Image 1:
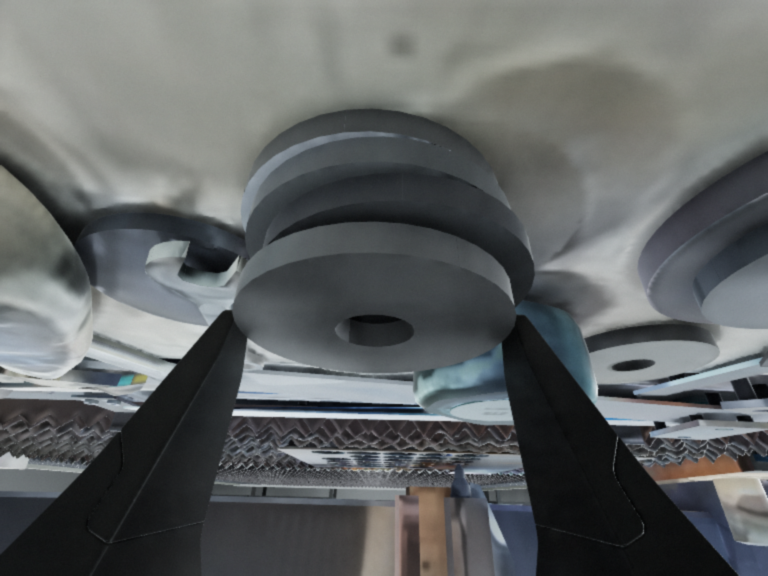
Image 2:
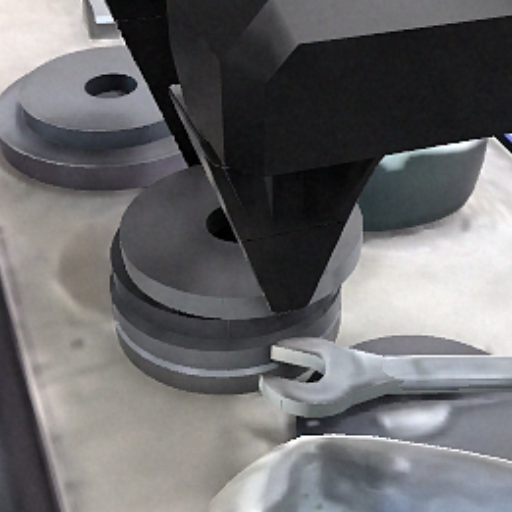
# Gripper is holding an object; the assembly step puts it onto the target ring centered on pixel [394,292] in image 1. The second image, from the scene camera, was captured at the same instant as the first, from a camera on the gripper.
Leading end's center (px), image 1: (375, 307)
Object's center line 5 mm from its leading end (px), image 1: (375, 323)
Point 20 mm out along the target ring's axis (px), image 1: (394, 361)
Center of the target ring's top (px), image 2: (228, 244)
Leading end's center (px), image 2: (242, 242)
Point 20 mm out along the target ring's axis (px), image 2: (223, 187)
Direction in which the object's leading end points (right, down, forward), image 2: [0.01, 0.65, 0.76]
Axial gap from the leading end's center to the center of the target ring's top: 3.2 mm
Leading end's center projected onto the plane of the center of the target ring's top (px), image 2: (243, 251)
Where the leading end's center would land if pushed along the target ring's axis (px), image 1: (375, 297)
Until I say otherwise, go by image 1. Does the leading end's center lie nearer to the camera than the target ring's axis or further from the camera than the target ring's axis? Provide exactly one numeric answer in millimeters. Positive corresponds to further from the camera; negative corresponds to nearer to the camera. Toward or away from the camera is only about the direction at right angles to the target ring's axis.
3.2
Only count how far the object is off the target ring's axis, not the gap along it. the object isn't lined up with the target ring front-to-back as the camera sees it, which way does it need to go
forward, toward the camera
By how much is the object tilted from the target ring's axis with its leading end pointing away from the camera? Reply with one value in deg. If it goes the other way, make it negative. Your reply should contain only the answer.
1
